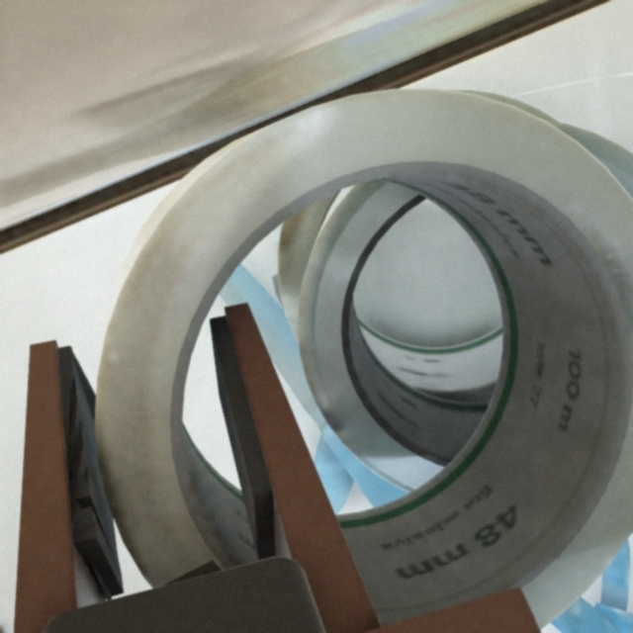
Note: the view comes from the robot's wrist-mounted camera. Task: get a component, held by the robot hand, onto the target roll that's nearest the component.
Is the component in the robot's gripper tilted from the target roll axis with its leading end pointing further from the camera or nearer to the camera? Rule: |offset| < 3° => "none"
none
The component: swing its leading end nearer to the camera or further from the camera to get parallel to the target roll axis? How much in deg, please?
0.9° nearer
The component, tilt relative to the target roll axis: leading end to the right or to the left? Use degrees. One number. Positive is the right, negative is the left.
-18.6
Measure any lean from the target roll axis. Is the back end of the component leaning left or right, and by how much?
Right, 18.6°
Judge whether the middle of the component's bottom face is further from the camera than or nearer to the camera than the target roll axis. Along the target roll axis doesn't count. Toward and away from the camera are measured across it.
nearer
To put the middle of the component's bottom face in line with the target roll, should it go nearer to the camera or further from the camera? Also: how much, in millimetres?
10 mm further
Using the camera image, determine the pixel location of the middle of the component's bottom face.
(345, 352)
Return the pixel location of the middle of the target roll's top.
(501, 330)
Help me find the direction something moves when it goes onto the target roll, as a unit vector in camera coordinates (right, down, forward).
[0.07, -0.28, 0.96]
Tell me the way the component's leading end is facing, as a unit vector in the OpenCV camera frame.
[-0.24, -0.17, 0.96]
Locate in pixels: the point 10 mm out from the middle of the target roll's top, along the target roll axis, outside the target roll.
(508, 342)
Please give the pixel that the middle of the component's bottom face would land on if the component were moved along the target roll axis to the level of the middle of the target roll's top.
(347, 327)
